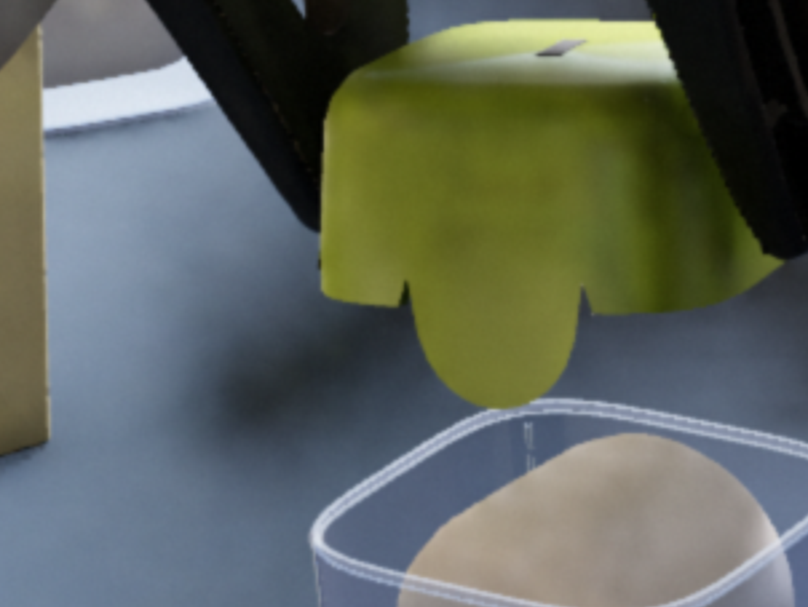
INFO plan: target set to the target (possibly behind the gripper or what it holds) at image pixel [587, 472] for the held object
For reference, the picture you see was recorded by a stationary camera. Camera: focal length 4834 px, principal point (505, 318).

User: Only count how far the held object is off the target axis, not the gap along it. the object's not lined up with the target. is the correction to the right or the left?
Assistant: to the right
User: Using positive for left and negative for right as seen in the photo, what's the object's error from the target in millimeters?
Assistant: +1 mm
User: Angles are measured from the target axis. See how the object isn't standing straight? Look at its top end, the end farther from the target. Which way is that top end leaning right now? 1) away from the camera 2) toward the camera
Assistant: 1
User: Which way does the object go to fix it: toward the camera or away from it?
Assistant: Away from the camera, 2 mm.
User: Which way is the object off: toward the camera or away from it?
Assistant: Toward the camera, 2 mm.
